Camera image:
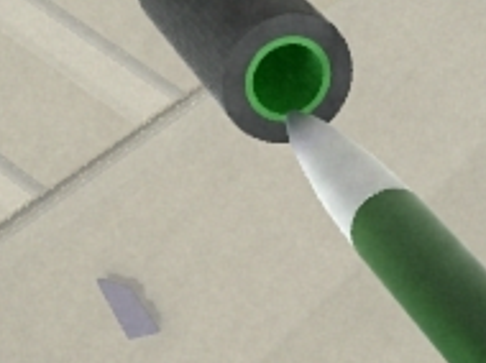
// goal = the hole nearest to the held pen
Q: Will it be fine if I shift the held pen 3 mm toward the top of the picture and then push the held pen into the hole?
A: Yes. It's already straight, so go ahead.
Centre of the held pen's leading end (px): x=290, y=114
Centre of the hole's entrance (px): x=288, y=78
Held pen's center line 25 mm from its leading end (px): x=365, y=199
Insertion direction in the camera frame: [-0.31, -0.25, 0.92]
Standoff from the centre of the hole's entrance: 3 mm
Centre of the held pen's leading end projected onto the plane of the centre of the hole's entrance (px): x=283, y=106
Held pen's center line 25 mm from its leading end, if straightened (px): x=366, y=200
